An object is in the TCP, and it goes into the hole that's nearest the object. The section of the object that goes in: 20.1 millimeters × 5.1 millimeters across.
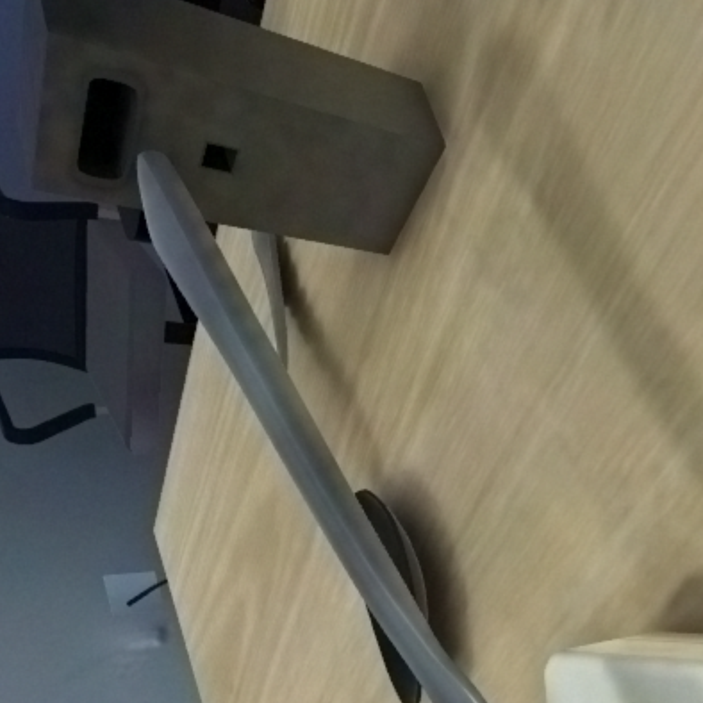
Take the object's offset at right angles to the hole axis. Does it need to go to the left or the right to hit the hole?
left

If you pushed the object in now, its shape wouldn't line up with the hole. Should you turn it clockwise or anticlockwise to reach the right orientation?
Turn it clockwise.

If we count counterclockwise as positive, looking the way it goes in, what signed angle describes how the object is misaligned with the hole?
13°

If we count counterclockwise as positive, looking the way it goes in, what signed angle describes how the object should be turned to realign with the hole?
-13°

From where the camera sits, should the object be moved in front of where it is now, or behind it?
behind

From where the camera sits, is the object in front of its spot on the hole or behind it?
in front

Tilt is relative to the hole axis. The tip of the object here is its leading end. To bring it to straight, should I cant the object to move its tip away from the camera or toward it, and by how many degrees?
Tip toward the camera, 7°

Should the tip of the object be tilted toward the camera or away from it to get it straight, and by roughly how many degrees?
Toward the camera, 7°

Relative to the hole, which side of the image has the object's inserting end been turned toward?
Left
